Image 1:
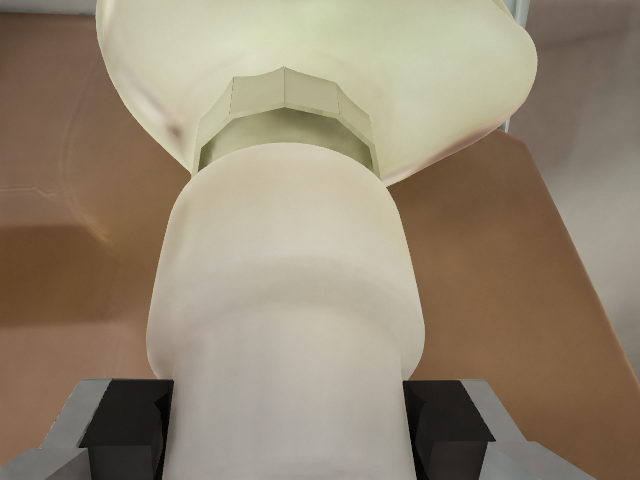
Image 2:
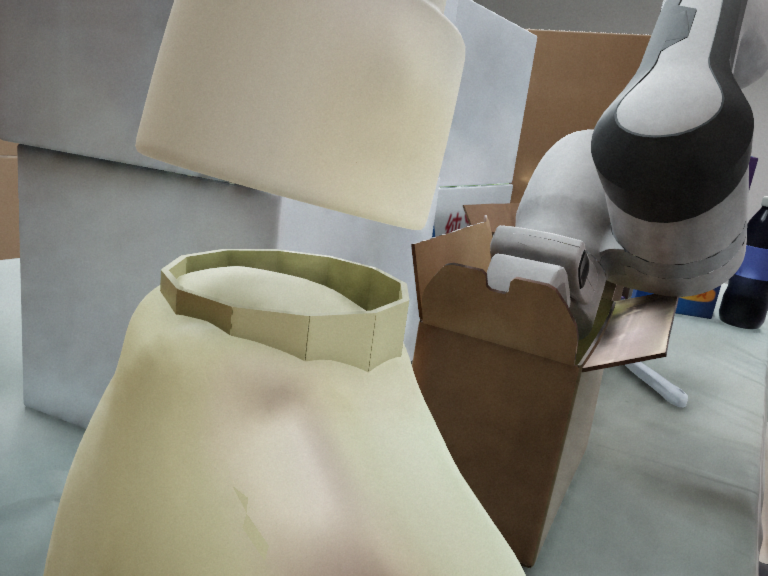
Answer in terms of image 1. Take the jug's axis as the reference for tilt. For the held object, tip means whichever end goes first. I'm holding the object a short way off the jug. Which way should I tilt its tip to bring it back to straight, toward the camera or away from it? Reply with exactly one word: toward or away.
toward
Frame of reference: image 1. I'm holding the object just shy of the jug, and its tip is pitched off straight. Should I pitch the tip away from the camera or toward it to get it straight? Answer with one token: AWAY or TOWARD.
TOWARD
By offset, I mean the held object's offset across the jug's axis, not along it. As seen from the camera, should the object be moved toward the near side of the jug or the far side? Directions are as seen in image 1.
near
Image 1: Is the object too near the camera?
No
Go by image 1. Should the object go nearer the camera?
Yes
